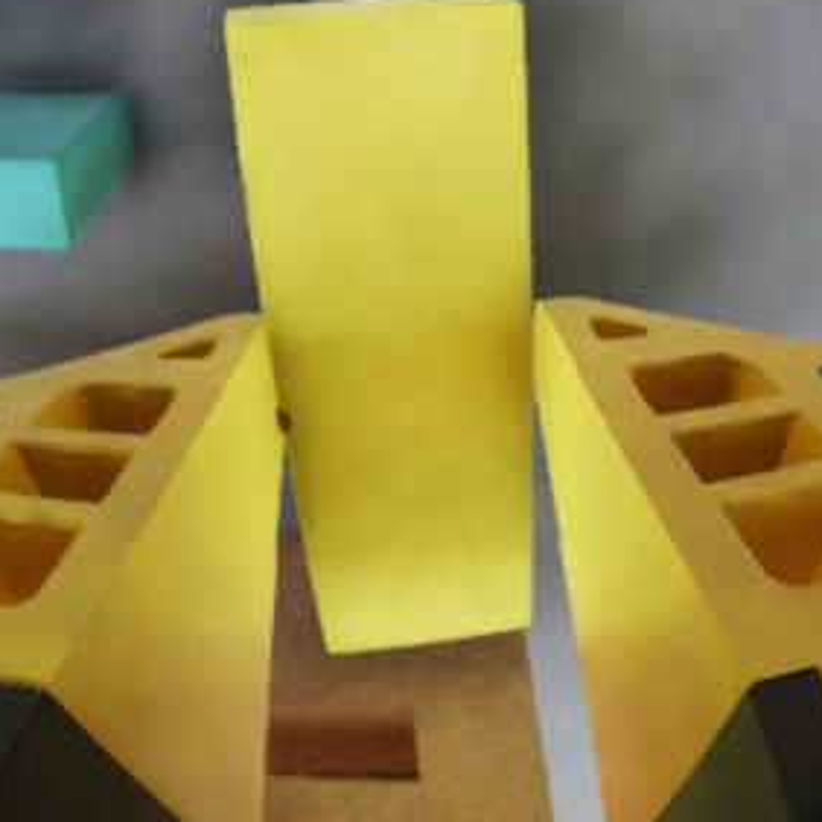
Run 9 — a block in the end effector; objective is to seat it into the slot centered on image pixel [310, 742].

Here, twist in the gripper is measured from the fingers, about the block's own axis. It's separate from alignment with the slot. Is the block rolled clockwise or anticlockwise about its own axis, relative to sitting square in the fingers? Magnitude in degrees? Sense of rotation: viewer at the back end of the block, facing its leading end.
9.3° anticlockwise
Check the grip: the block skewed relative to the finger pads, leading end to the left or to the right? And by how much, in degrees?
0.3° right
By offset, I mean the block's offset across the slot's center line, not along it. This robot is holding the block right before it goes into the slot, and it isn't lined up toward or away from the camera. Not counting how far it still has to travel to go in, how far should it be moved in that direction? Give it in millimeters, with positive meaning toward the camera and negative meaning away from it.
+10.6 mm
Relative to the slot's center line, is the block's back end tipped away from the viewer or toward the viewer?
away
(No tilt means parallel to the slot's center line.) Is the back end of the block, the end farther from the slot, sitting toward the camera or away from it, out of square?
Away from it
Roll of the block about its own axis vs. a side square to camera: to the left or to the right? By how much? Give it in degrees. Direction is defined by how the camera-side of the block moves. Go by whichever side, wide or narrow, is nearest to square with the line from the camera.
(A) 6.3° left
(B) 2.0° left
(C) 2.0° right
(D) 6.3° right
D
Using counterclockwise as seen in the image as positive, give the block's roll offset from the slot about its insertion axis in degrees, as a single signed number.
8.9
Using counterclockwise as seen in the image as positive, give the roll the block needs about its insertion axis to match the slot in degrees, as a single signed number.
-8.9
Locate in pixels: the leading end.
[422, 620]
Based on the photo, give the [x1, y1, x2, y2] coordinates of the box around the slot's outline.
[204, 702, 419, 780]
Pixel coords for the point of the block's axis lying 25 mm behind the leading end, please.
[411, 507]
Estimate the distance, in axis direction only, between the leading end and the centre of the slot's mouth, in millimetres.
16.2
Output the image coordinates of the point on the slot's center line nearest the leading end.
[295, 692]
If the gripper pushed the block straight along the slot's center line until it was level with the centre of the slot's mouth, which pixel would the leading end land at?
[427, 674]
